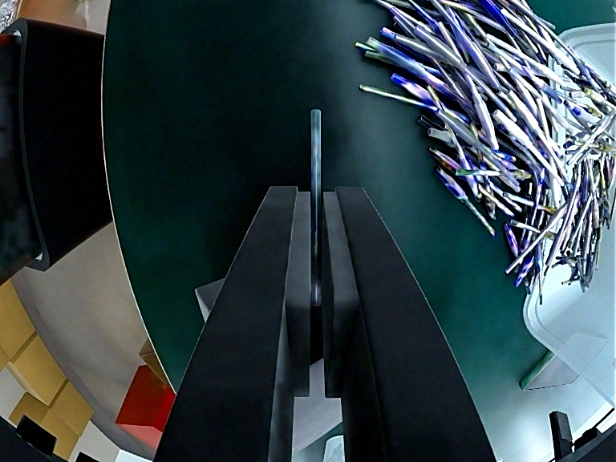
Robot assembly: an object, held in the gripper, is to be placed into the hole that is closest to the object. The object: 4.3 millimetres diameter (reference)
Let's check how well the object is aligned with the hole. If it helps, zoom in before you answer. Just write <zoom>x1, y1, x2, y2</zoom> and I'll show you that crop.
<zoom>240, 190, 430, 380</zoom>
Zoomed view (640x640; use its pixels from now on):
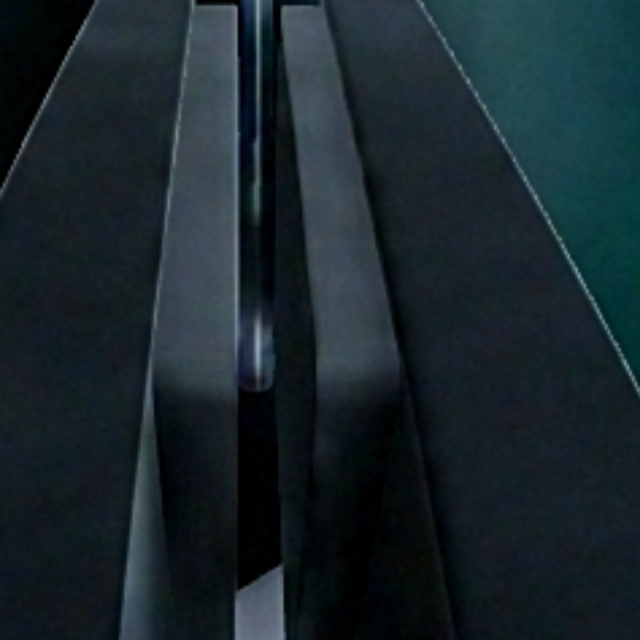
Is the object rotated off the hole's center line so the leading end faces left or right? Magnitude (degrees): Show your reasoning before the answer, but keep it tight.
Leading end at (254, 384)
20 mm back along its center line: (256, 156)
If it were straight, that would be at (249, 169)
The difference has a component of 7.2 px right
At about 13.59 px/mm, that's 7.2 / 13.59 = 0.5 mm
Its tail end leans asin(0.5 / 20) = 1° that way, so its leading end points left
So: 1° left
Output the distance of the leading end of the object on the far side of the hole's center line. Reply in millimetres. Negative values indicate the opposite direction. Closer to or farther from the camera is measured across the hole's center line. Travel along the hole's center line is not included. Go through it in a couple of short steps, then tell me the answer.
Leading end at (254, 384), hole at (256, 461)
Gap along the axis ≈ 2.0 mm
Pushed straight in, it lands at (255, 402)
Its miss has a component of 59.6 px away from the camera
Scale that way ≈ 8.16 px/mm
Offset = 59.6 / 8.16 = 7.3 mm
So: 7.3
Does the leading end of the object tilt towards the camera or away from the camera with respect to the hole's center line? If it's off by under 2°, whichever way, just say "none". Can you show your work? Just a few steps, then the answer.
If it were straight, the object would be seen about 50° from end-on
It's seen about 58° from end-on
Its tail end leans 58 - 50 = 8° away from the camera, so its leading end points towards the camera
So: Towards
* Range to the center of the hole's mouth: 7.2 cm
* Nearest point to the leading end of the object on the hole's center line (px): (256, 443)
